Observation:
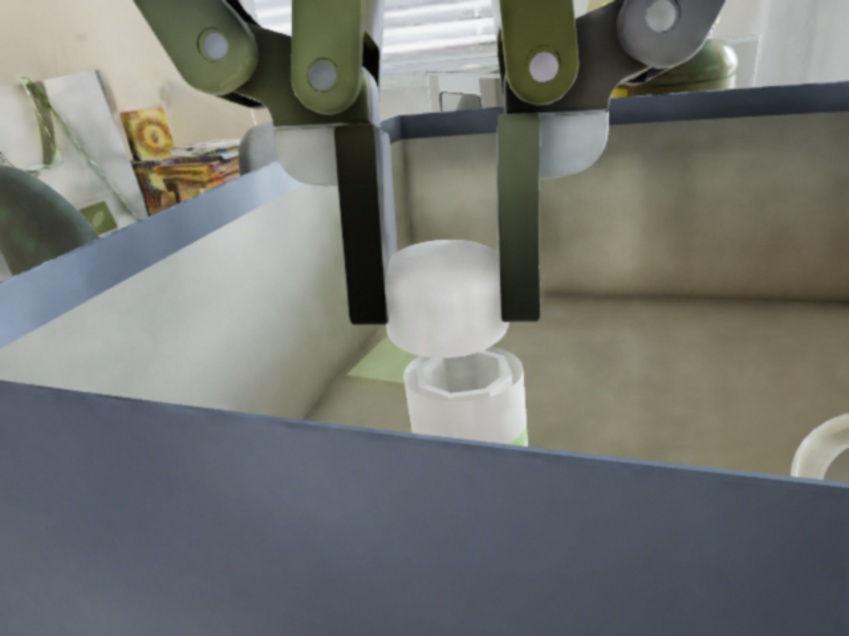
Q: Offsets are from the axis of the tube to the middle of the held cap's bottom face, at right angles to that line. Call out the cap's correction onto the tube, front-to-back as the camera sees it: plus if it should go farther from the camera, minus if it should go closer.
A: -6.1 mm
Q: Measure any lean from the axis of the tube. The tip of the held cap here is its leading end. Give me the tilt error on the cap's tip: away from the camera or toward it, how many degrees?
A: Away from the camera, 8°
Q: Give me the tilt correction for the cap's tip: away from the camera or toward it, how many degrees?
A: Toward the camera, 8°
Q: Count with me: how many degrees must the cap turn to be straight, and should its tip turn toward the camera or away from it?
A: 8 degrees, toward the camera.
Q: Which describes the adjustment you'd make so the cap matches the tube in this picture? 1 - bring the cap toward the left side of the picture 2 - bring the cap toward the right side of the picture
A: 2
